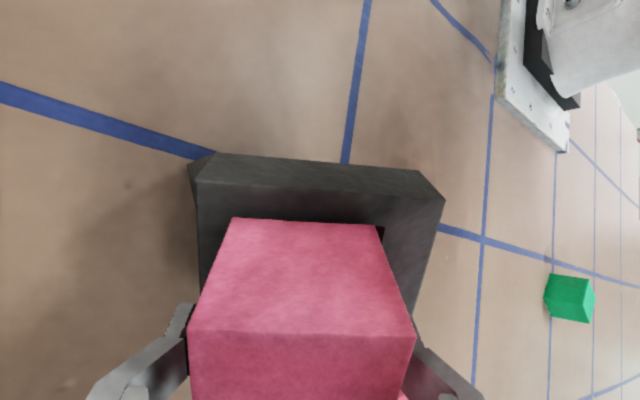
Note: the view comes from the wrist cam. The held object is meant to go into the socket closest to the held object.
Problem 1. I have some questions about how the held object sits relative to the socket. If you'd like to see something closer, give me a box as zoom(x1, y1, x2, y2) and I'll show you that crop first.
zoom(160, 50, 510, 400)
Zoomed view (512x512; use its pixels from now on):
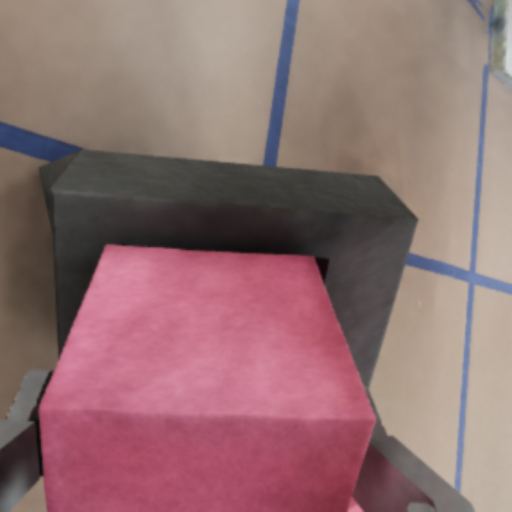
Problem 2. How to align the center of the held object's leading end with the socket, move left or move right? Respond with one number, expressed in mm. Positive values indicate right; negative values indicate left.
3
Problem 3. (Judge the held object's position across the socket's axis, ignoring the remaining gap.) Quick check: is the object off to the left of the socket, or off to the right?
It's off to the left.
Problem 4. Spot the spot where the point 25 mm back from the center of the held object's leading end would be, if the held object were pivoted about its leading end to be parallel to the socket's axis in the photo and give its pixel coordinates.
(200,394)
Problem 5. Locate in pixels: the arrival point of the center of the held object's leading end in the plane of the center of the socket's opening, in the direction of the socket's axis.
(202,329)
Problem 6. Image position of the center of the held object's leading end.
(201,333)
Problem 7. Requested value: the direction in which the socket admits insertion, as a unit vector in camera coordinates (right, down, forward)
[-0.05, -0.42, 0.91]
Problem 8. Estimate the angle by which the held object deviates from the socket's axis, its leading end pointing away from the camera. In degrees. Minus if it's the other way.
-1
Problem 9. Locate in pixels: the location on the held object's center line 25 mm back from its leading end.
(201,396)
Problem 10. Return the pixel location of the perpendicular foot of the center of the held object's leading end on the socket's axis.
(211,343)
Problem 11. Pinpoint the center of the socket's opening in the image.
(211,339)
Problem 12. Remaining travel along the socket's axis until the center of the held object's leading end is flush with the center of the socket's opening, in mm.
2 mm
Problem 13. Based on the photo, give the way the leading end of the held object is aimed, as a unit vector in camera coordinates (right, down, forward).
[-0.06, -0.43, 0.90]
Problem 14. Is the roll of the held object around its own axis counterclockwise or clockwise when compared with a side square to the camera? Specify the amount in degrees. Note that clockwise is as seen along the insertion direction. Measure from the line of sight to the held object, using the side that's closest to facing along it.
4° clockwise
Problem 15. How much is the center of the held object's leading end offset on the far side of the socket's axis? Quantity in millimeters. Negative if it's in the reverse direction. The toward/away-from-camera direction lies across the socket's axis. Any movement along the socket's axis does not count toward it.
-4
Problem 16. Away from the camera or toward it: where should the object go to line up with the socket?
Away from it
